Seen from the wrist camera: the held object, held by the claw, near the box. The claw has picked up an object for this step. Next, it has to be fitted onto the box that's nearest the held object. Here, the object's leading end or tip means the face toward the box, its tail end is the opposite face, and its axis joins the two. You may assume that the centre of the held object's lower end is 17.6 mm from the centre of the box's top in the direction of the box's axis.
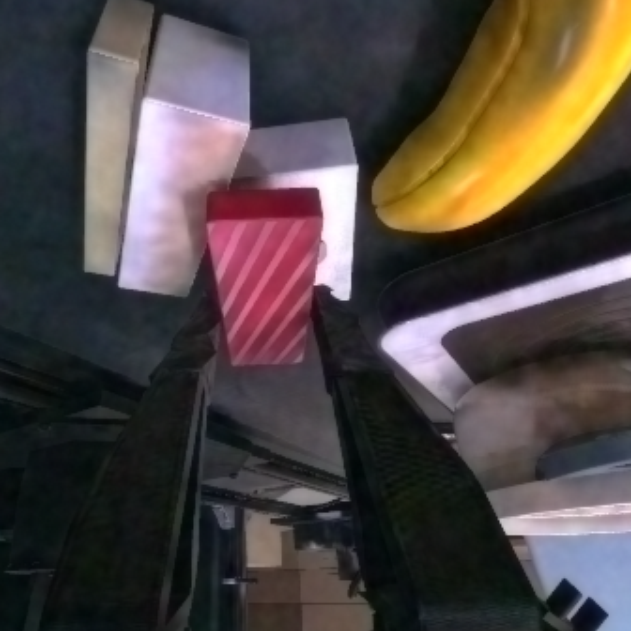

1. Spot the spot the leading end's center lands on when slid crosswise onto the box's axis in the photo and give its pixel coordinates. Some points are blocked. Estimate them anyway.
(302, 299)
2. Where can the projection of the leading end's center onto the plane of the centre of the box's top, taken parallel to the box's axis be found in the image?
(262, 235)
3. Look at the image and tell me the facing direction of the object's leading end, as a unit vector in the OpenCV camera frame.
[-0.03, -0.81, 0.58]
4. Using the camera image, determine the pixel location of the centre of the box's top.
(298, 254)
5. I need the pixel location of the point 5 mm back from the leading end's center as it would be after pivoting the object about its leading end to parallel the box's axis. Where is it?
(265, 297)
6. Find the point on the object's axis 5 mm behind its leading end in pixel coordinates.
(265, 297)
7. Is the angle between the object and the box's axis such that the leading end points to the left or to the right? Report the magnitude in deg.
Left, 1°
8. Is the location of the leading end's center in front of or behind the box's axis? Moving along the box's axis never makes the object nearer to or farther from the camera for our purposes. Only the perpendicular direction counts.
In front
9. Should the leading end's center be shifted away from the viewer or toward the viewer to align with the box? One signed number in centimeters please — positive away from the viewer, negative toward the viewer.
1.10
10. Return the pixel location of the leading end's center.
(264, 282)
